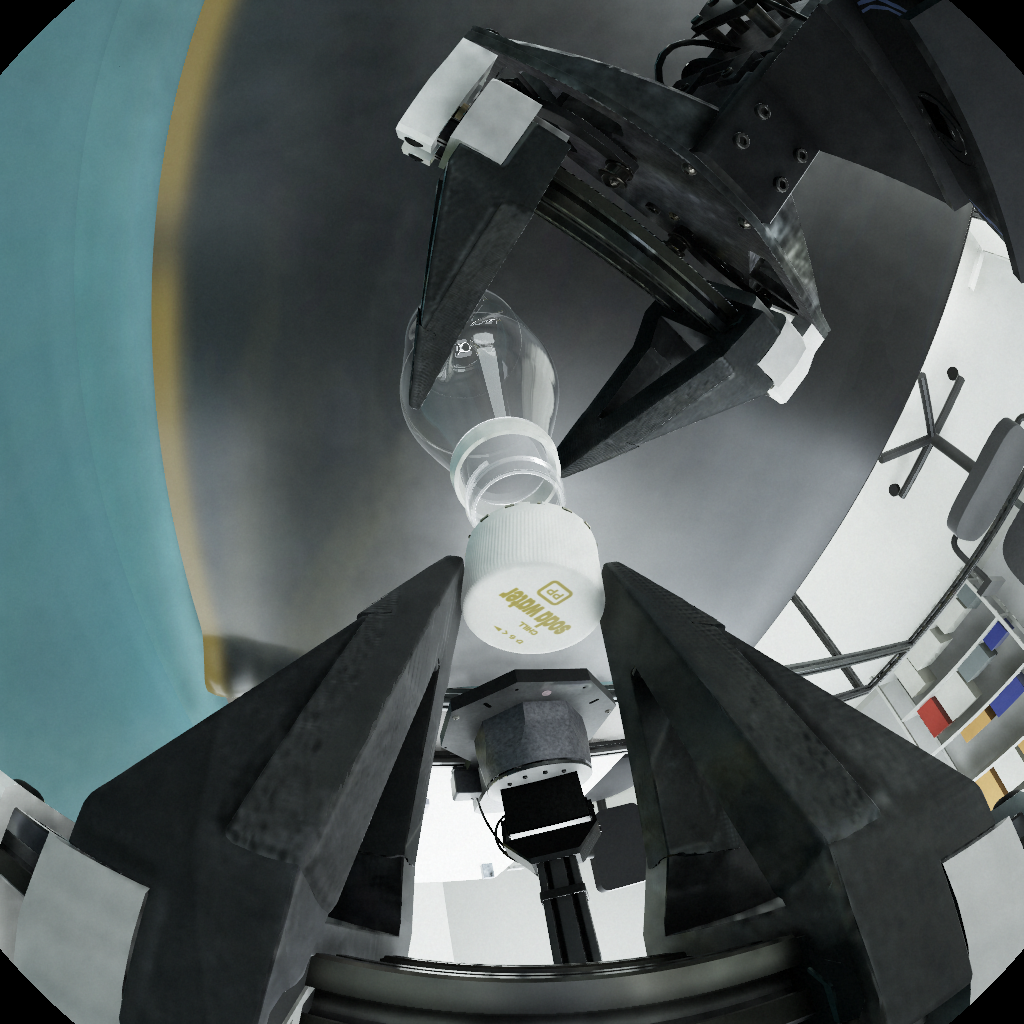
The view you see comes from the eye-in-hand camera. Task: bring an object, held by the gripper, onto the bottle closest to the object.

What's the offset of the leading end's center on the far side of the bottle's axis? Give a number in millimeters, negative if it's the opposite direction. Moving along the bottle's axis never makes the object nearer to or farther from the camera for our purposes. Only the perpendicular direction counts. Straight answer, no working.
+2.4
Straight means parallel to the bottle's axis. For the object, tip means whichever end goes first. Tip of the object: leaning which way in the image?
Right
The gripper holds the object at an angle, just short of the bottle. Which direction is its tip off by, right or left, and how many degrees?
Right, 10.7 degrees
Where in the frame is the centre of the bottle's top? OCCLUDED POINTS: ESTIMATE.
(518, 511)
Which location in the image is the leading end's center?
(531, 554)
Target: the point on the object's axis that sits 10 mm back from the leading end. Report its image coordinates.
(532, 585)
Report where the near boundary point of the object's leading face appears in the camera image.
(514, 501)
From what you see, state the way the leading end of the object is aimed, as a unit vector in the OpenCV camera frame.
[0.01, -0.60, 0.80]
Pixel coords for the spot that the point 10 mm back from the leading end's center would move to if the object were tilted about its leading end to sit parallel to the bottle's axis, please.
(541, 584)
